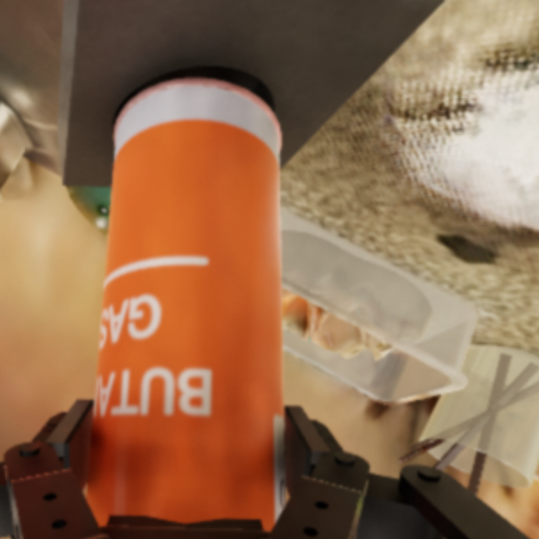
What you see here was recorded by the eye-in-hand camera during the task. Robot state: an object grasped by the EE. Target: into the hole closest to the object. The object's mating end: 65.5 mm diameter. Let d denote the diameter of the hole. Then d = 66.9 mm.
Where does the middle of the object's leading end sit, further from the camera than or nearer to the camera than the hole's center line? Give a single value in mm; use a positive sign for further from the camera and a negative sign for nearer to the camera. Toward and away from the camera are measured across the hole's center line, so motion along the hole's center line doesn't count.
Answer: -5.1
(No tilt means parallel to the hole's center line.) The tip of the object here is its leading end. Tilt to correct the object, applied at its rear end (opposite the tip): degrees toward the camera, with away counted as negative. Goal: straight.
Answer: -8.7°
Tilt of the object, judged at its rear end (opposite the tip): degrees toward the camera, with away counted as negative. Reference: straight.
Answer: 8.7°
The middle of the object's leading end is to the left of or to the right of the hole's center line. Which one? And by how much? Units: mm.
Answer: right, 0.6 mm
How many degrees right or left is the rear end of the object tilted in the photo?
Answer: 8.6° left.
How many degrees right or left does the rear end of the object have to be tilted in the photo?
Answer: 8.6° right.
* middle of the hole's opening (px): x=193, y=127
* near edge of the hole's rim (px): x=184, y=68
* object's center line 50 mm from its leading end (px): x=193, y=260
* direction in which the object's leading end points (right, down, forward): [0.03, -0.97, 0.24]
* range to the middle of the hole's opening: 20.2 cm
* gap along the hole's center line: 10.7 mm
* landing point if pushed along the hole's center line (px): x=193, y=119
